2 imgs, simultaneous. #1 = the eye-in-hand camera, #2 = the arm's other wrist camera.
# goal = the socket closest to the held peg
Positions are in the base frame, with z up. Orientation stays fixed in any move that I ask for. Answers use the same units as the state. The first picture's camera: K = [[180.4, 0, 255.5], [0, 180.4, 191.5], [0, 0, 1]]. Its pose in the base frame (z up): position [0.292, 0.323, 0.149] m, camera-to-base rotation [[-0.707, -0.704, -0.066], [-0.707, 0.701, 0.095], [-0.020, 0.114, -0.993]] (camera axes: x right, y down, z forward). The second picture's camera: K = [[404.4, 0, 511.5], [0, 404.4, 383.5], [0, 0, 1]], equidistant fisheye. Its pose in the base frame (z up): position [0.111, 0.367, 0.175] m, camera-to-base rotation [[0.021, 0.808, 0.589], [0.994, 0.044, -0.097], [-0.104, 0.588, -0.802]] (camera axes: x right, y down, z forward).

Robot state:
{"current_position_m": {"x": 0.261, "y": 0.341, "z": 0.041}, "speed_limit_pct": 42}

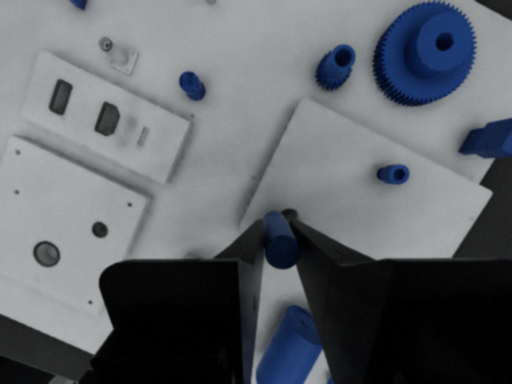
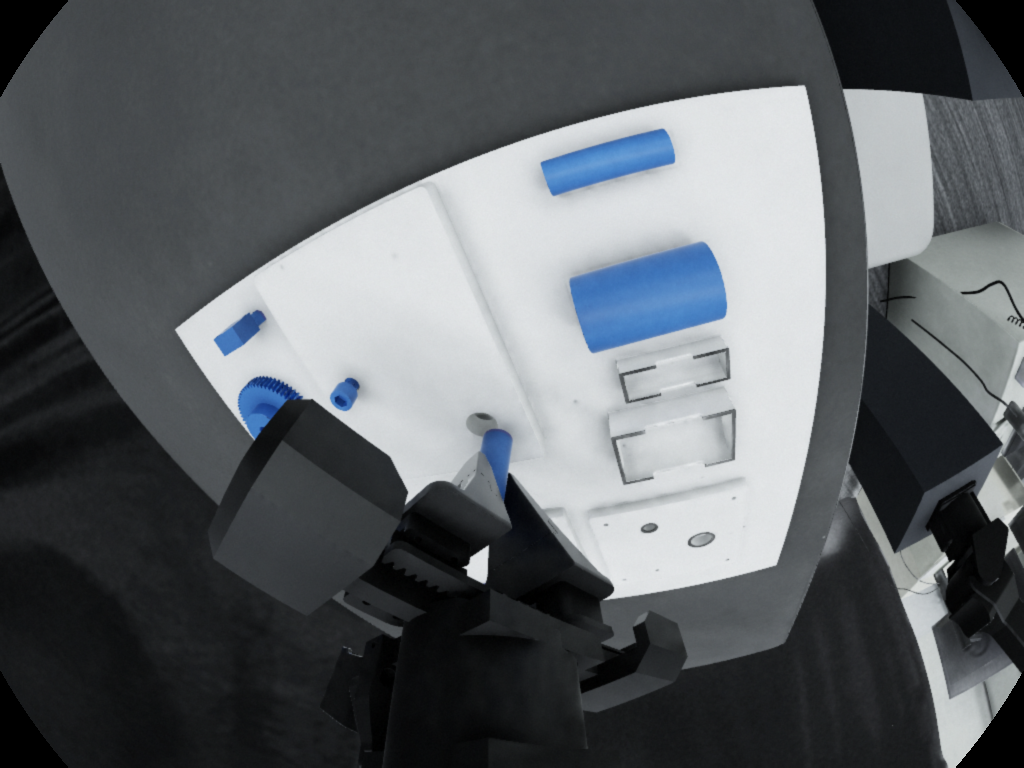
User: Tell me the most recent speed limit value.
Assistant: 42%

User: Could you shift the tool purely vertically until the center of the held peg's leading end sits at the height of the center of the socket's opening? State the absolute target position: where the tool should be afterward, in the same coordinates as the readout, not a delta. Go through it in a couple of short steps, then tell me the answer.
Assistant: Now at {"x": 0.261, "y": 0.341, "z": 0.041}
Move by {"x": 0.000, "y": 0.000, "z": -0.002}
x: 0.261 + 0.000 = 0.261
y: 0.341 + 0.000 = 0.341
z: 0.041 - 0.002 = 0.039
Answer: {"x": 0.261, "y": 0.341, "z": 0.039}

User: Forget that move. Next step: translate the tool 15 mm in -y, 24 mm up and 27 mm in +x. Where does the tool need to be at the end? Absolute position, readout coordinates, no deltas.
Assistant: {"x": 0.288, "y": 0.326, "z": 0.065}
